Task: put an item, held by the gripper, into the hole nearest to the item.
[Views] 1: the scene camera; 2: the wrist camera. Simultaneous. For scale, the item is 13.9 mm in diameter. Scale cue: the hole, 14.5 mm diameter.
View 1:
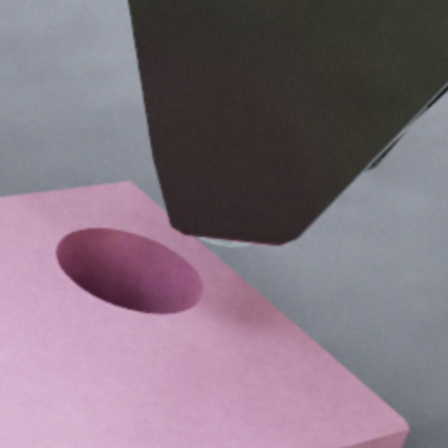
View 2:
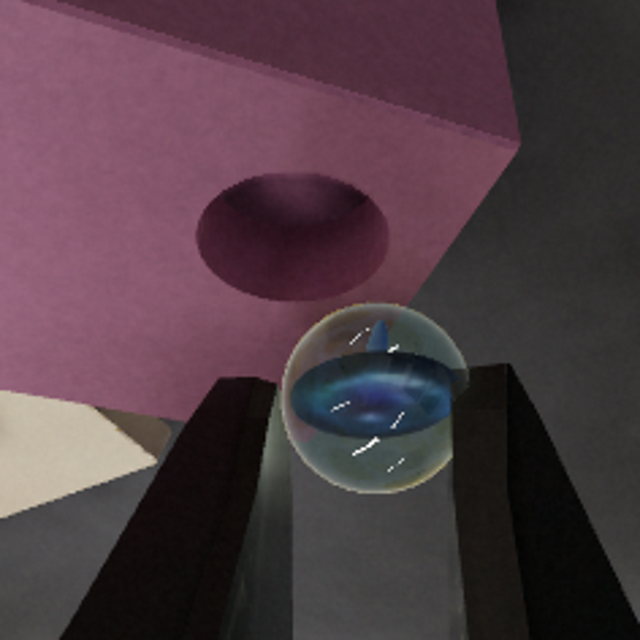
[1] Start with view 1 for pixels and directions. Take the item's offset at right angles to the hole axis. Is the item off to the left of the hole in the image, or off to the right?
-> It's off to the right.
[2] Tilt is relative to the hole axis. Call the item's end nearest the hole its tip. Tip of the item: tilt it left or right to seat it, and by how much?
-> Right by 2°
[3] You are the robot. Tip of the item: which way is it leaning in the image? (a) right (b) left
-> b
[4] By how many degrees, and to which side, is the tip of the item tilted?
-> 2° to the left
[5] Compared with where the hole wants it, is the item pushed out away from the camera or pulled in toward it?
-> Pushed out
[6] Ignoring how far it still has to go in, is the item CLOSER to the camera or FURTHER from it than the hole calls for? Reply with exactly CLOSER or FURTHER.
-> FURTHER
